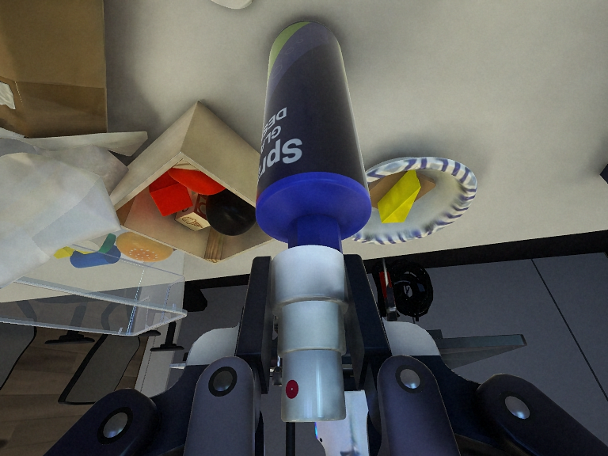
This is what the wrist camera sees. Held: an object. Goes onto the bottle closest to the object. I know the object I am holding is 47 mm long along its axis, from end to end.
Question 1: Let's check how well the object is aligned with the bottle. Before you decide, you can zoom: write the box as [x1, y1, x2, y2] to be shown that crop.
[160, 166, 450, 456]
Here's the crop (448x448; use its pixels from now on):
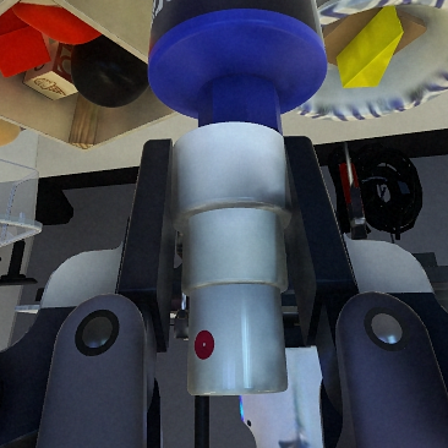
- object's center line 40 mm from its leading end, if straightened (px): [236, 346]
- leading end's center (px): [229, 150]
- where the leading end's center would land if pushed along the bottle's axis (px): [229, 131]
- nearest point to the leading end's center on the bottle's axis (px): [242, 159]
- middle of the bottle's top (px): [241, 142]
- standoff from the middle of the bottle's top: 4.9 mm
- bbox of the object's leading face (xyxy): [172, 120, 286, 173]
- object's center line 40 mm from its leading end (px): [239, 345]

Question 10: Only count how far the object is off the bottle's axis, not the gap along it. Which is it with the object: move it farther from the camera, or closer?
Move it farther from the camera, 6.1 mm.

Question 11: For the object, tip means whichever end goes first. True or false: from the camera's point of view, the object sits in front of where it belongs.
True

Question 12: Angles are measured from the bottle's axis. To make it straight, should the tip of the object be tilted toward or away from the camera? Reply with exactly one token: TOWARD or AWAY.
TOWARD

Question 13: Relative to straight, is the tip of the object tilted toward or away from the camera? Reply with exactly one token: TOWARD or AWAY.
AWAY

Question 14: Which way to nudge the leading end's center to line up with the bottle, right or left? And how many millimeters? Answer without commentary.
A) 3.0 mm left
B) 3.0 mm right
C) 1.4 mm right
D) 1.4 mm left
B
